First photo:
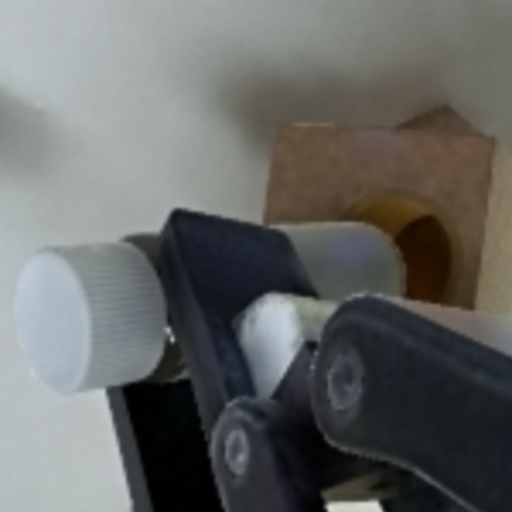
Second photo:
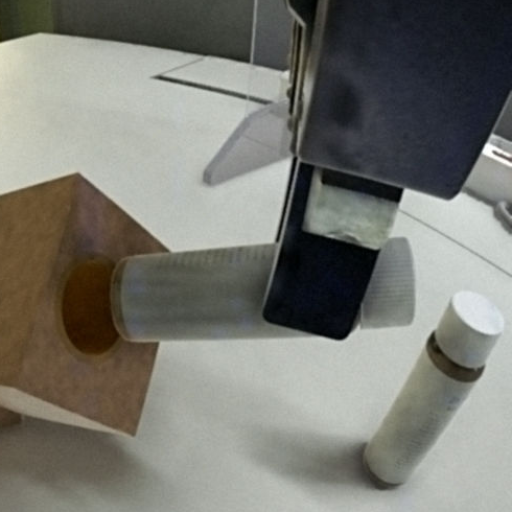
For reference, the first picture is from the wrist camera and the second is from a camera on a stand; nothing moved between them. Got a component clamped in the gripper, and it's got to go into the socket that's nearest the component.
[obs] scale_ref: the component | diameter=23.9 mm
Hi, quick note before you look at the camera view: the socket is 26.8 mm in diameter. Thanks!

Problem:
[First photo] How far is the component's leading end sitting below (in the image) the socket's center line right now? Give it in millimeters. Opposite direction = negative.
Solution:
4.1

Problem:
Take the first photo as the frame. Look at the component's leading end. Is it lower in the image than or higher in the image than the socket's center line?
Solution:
Lower

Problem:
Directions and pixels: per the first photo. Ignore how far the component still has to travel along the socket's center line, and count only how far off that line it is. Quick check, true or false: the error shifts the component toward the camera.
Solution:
False

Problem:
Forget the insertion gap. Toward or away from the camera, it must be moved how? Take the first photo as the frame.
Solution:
Toward the camera

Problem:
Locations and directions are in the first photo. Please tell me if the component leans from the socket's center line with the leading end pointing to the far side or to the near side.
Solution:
Near side

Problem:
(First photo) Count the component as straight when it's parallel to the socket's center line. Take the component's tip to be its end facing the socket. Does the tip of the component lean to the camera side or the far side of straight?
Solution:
It leans to the camera side, by 15°.

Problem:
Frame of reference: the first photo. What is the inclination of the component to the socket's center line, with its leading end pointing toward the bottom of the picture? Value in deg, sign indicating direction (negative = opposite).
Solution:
-6
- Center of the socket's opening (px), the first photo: [393, 259]
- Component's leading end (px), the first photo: [363, 276]
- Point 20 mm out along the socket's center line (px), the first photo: [363, 256]
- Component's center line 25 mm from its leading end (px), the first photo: [288, 287]
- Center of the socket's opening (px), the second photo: [95, 308]
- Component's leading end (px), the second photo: [125, 299]
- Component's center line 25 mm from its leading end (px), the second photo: [211, 294]
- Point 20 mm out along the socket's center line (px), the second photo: [153, 306]
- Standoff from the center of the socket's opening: 6.2 mm
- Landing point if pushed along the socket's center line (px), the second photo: [108, 299]
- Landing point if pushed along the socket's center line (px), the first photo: [372, 276]
